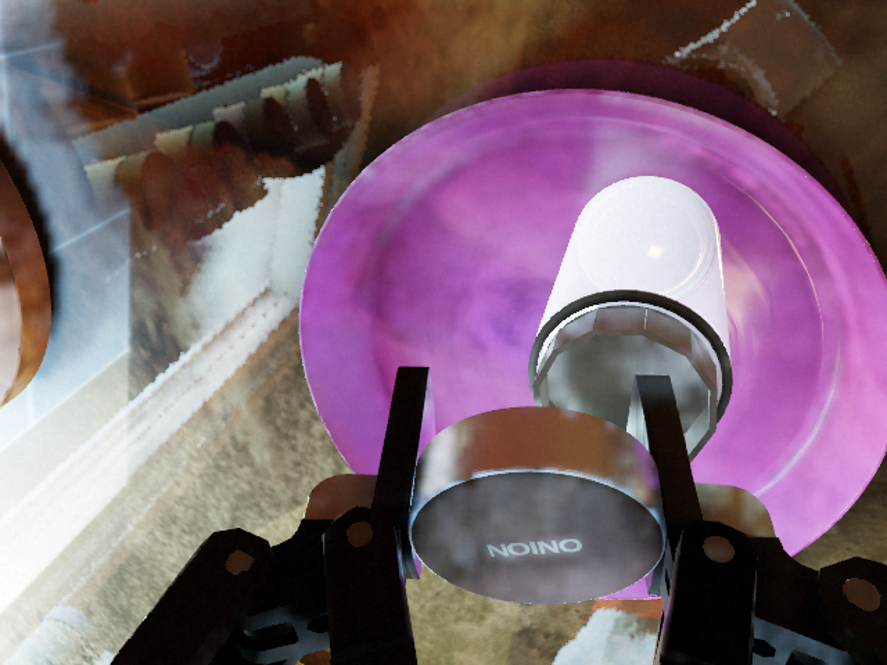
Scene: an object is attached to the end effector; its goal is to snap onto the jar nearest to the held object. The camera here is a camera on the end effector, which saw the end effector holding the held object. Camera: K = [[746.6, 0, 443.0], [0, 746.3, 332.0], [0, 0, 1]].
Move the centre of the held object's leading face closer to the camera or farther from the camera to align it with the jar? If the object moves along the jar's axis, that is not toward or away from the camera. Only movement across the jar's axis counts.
closer
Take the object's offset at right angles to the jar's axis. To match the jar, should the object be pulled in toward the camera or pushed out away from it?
Pulled in
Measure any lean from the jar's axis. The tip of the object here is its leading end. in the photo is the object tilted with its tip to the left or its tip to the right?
left
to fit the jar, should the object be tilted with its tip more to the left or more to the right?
right
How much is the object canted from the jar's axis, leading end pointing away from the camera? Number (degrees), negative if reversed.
-13.6
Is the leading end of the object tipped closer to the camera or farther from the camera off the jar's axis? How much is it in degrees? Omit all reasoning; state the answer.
closer, 13.6°
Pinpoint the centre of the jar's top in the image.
(621, 407)
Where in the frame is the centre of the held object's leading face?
(534, 483)
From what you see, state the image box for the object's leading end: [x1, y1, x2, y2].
[415, 405, 658, 546]
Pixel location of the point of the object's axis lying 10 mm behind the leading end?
(534, 532)
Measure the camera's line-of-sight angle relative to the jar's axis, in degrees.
34.6°
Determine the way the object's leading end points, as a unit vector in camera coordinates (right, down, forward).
[0.09, -0.69, 0.72]
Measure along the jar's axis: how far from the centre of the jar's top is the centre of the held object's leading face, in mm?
26.7 mm
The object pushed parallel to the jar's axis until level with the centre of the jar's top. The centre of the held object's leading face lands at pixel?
(556, 401)
